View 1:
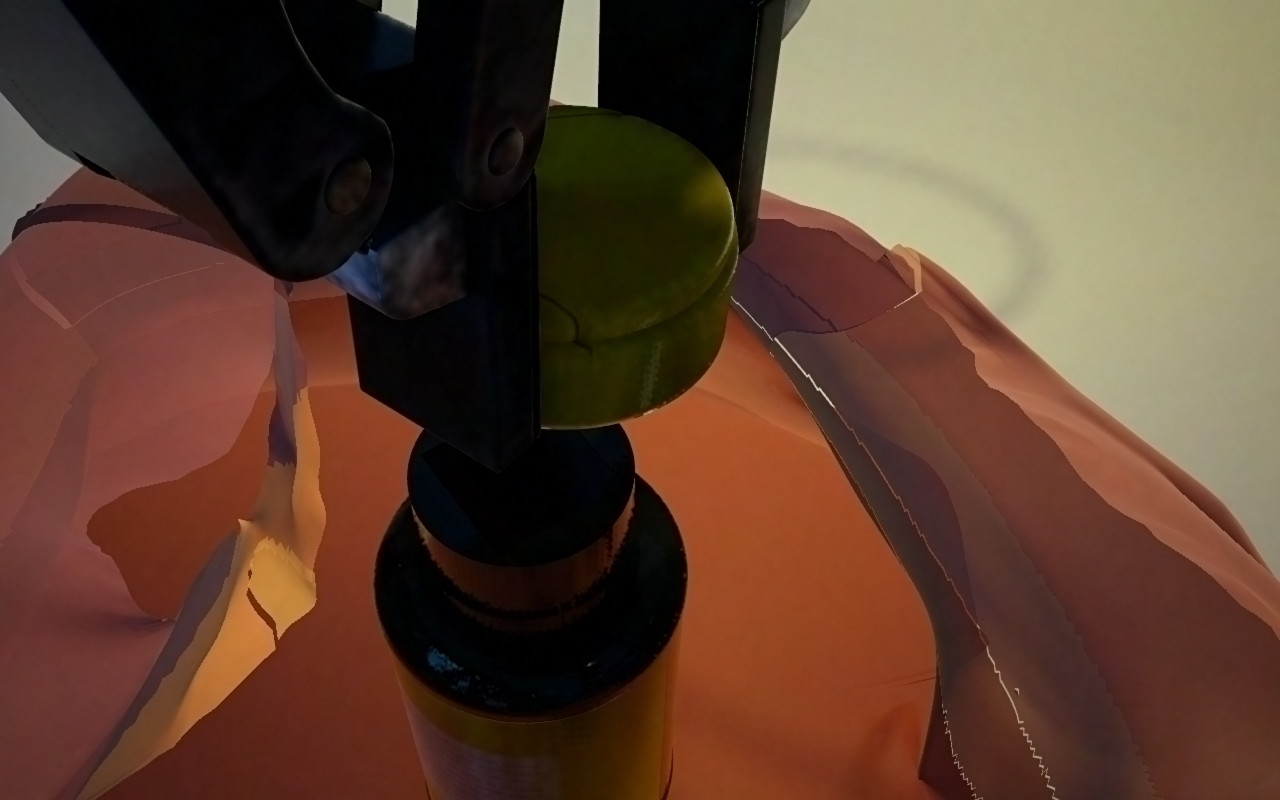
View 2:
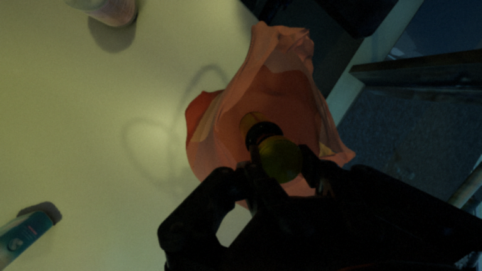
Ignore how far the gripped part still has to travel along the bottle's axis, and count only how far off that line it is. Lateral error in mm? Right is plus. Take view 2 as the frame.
-3.9 mm
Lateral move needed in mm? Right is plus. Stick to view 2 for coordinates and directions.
3.9 mm
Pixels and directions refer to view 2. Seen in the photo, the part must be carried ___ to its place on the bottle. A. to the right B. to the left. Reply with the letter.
A
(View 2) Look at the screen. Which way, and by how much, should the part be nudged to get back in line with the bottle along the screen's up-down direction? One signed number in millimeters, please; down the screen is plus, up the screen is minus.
+6.1 mm
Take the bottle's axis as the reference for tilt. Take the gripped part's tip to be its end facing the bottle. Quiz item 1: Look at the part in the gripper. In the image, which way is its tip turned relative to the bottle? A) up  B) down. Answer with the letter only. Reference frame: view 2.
A
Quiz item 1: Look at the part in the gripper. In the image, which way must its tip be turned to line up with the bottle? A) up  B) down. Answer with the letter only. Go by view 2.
B
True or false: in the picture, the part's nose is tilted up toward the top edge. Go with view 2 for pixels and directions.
True
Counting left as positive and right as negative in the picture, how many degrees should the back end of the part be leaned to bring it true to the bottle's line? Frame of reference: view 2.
-5°
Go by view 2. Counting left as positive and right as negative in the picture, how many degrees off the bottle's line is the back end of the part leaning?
5°
